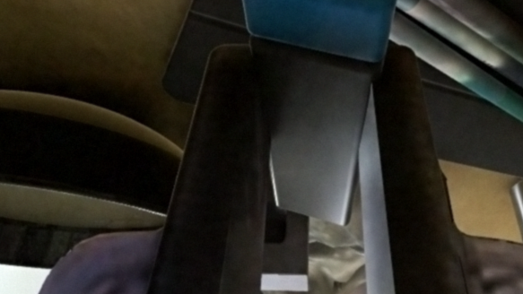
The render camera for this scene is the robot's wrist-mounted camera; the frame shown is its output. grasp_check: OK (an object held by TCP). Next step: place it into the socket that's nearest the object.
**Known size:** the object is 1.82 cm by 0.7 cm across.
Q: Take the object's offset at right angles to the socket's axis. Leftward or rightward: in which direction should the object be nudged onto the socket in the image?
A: Leftward
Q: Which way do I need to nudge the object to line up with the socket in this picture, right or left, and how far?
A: Left, 20.2 mm
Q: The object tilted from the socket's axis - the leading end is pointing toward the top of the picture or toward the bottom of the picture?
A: down
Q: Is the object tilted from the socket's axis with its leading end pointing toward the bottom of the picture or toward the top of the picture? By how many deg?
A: 5° down
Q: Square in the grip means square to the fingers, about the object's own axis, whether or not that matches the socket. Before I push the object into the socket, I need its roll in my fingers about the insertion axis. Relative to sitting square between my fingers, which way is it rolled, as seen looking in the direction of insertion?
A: Clockwise
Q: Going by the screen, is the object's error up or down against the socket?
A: The error is down on the screen.
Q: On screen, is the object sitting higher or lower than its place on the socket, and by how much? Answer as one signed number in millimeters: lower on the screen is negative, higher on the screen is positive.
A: -4.3 mm
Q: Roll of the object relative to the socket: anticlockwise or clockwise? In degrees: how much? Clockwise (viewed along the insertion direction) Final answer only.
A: 15° clockwise
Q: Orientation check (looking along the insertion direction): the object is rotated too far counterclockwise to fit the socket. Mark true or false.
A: False
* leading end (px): [314, 204]
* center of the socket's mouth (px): [248, 221]
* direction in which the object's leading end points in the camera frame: [0.01, 0.65, 0.76]
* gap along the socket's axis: 34.2 mm
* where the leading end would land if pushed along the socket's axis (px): [313, 235]
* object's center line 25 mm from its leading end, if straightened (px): [314, 167]
